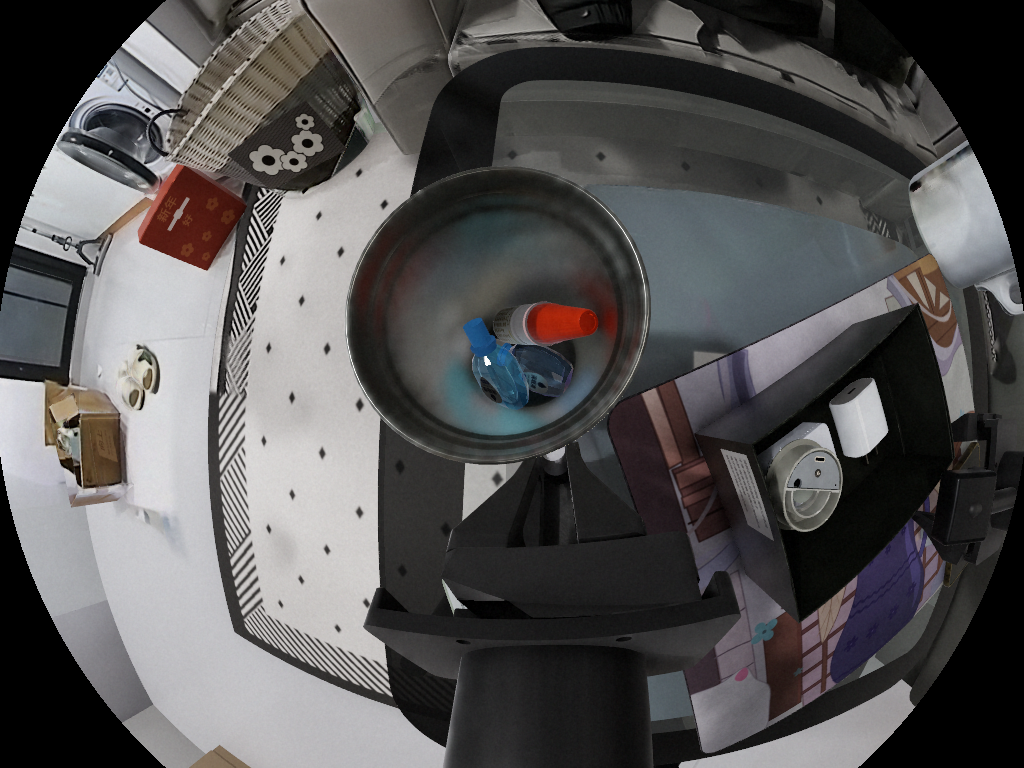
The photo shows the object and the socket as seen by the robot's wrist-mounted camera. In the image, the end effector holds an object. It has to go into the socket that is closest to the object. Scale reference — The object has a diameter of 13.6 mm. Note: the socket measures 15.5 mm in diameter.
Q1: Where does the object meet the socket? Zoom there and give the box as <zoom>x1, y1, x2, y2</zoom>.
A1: <zoom>500, 420, 600, 520</zoom>
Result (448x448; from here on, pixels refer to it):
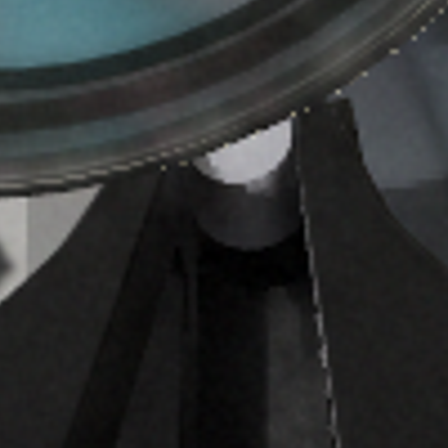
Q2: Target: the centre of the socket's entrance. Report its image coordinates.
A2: (260, 226)
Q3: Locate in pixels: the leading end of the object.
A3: (252, 193)
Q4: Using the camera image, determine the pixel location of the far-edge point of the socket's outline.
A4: (248, 166)
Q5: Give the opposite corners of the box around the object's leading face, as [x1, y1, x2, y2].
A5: [191, 140, 313, 249]
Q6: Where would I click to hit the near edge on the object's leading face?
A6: (263, 248)
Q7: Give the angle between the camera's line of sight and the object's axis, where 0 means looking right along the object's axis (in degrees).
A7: 25°
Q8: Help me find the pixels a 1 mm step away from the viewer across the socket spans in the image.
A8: 8.1
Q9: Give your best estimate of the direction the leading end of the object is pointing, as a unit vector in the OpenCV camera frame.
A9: [0.21, 0.61, 0.77]
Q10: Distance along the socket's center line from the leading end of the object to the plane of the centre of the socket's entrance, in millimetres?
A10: 4 mm
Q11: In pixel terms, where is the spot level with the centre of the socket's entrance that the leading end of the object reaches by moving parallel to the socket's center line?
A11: (255, 209)
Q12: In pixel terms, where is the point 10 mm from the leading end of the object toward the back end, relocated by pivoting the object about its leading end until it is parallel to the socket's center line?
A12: (243, 154)
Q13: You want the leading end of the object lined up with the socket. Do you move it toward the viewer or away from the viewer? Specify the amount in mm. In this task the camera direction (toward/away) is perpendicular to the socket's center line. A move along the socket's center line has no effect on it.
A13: toward, 2 mm
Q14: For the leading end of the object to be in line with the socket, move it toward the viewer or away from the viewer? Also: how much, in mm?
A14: toward, 2 mm
